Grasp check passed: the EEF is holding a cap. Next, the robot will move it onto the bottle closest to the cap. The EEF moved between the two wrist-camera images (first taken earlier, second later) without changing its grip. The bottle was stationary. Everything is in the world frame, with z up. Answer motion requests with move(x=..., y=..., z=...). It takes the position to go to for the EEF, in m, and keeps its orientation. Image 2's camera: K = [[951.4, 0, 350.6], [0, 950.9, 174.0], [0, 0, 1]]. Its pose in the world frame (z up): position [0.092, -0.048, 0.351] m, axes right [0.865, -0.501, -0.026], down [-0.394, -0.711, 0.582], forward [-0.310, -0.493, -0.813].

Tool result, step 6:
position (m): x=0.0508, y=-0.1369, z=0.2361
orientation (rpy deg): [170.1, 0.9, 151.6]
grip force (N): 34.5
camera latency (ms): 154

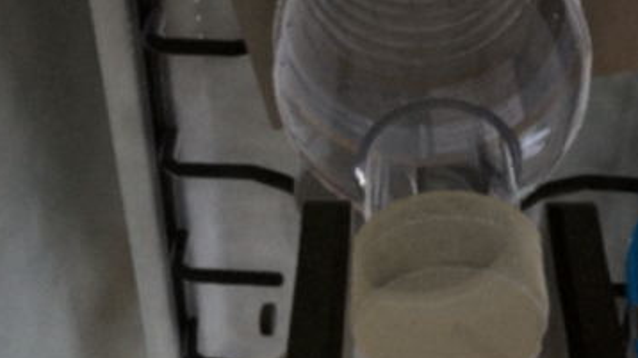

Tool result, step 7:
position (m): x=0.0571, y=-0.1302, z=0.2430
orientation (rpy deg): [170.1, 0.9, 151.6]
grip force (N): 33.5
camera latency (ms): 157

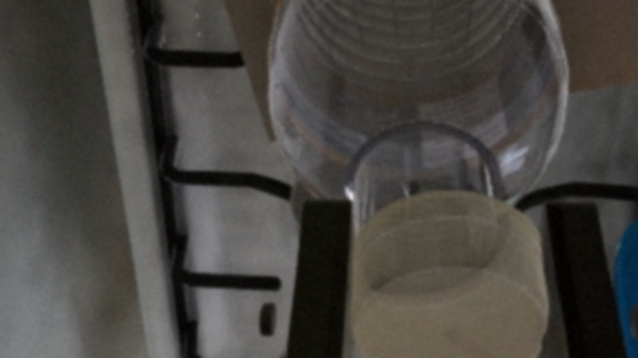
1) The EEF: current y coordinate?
-0.1302
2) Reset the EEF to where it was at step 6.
move(x=0.0508, y=-0.1369, z=0.2361)
